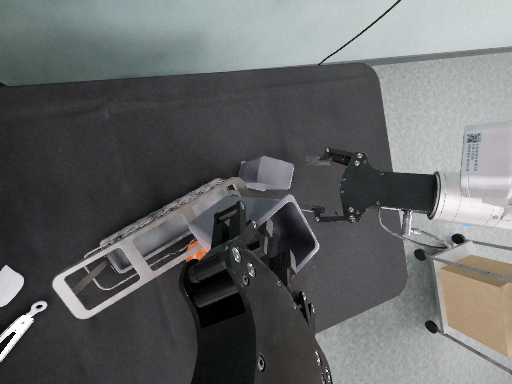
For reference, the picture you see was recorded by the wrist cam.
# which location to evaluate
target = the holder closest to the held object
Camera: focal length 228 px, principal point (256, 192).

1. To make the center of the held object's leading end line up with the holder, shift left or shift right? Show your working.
Leading end at (218, 223), holder at (221, 210)
Gap along the axis ≈ 33.1 mm
Pushed straight in, it lands at (214, 219)
Its miss has a component of 6.8 px left
Scale that way ≈ 0.78 px/mm
Offset = 6.8 / 0.78 = 8.7 mm
Final answer: right
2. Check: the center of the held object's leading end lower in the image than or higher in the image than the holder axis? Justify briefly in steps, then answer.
Leading end at (218, 223), holder at (221, 210)
Gap along the axis ≈ 33.1 mm
Pushed straight in, it lands at (214, 219)
Its miss has a component of 9.3 px down in the image
Scale that way ≈ 0.78 px/mm
Offset = 9.3 / 0.78 = 11.9 mm
Final answer: lower
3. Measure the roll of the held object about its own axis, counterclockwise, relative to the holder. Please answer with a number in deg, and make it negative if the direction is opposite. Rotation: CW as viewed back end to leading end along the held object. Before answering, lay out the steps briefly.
Across its leading end, its midline runs from (197, 240) to (238, 208)
Matched to the holder, that would run from (196, 238) to (239, 210)
So it's rolled about 5° counterclockwise
Final answer: 5
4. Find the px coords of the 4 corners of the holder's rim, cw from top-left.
(190, 206), (234, 182), (250, 212), (209, 237)
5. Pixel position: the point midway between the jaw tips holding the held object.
(270, 243)
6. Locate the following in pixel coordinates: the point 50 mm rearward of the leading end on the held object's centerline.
(236, 231)
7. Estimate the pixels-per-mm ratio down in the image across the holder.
0.8
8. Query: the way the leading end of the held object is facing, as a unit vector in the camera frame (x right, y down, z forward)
[-0.47, -0.03, 0.88]
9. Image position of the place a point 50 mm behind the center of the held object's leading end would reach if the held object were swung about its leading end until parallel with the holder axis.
(226, 231)
